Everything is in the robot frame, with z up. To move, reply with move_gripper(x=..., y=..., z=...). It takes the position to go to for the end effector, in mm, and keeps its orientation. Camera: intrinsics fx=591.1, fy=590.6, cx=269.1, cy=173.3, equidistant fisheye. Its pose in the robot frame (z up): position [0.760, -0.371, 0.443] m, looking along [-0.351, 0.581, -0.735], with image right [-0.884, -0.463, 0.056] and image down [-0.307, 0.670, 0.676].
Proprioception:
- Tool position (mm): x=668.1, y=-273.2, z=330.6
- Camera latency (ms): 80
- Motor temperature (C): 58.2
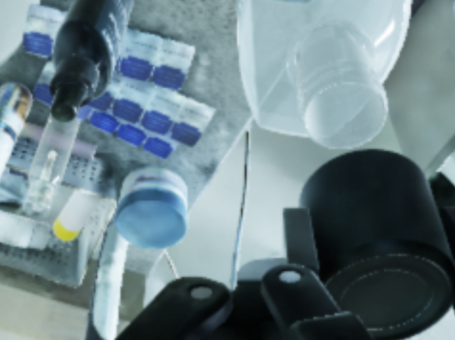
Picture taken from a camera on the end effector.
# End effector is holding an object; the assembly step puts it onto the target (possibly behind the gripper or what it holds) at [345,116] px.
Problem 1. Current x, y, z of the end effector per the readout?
x=668.1, y=-273.2, z=330.6
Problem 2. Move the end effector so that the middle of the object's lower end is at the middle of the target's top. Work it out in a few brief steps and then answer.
Now at x=668.1, y=-273.2, z=330.6
Move by x=-8.0, y=7.6, z=-57.6
x: 668.1 - 8.0 = 660.1
y: -273.2 + 7.6 = -265.6
z: 330.6 - 57.6 = 273.0
Answer: move_gripper(x=660.1, y=-265.6, z=273.0)
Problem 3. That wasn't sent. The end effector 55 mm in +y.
move_gripper(x=668.1, y=-218.2, z=330.6)
